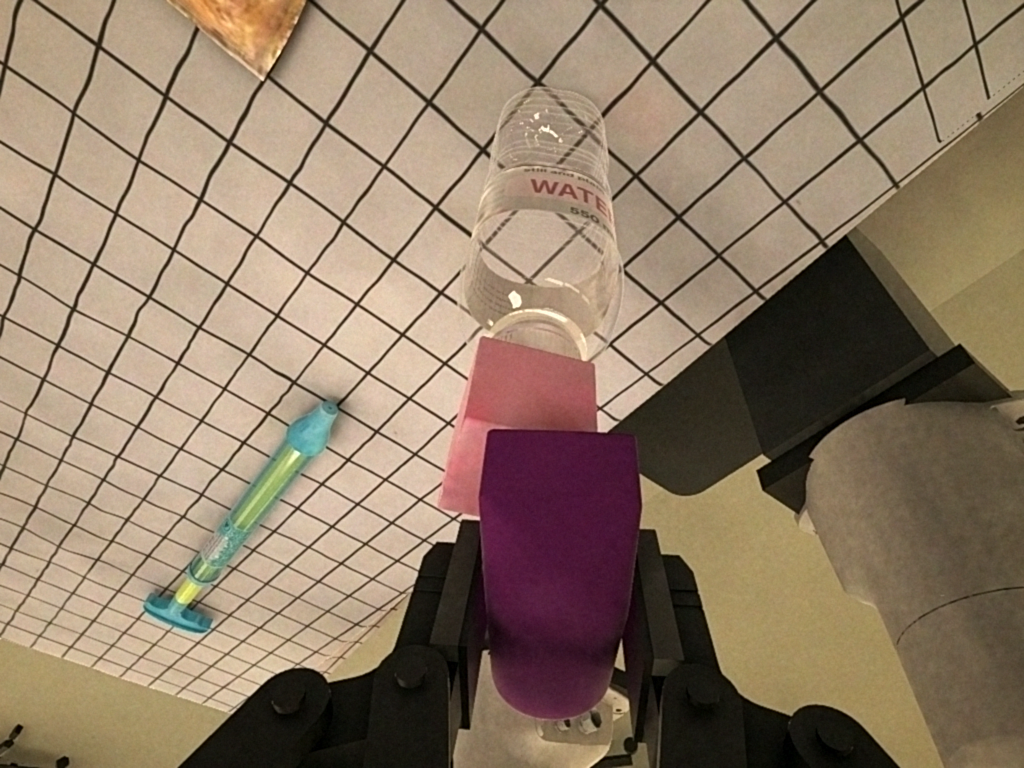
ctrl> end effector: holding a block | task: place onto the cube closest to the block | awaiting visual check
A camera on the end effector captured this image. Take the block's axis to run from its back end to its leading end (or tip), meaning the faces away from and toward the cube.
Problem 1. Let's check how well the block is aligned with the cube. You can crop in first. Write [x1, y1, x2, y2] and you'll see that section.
[300, 330, 730, 760]
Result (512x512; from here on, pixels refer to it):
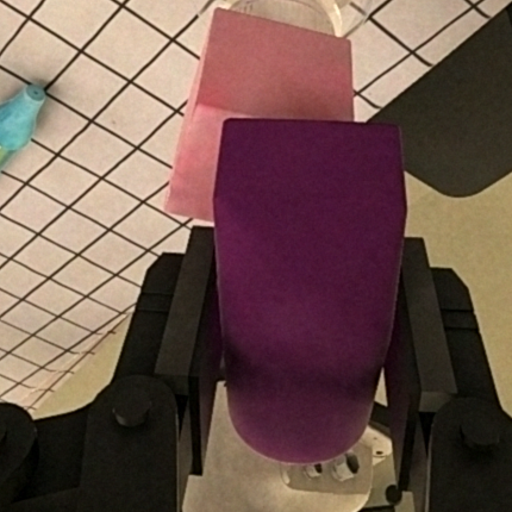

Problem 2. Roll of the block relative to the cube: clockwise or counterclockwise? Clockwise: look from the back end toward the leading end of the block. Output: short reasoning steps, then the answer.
Across its leading end, its midline runs from (228, 216) to (382, 224)
Matched to the cube, that would run from (230, 204) to (377, 236)
So it's rolled about 15° counterclockwise
Answer: counterclockwise

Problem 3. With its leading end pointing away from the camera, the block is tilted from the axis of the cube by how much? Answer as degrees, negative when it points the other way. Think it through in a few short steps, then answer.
If it were straight, the block would be seen about 52° from end-on
It's seen about 56° from end-on
Its back end leans 56 - 52 = 4° farther from the camera, so its leading end points closer to the camera
Answer: -4

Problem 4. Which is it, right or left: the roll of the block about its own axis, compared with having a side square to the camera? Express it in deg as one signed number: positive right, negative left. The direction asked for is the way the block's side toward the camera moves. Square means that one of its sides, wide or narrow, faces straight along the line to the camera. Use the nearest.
1
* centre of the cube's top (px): (253, 180)
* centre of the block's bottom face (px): (304, 220)
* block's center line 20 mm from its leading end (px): (302, 312)
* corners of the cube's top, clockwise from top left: (193, 104), (358, 143), (305, 245), (161, 214)
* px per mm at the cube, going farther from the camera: 3.1
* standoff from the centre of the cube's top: 9.6 mm
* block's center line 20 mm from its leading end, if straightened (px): (303, 308)
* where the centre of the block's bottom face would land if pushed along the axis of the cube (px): (305, 184)
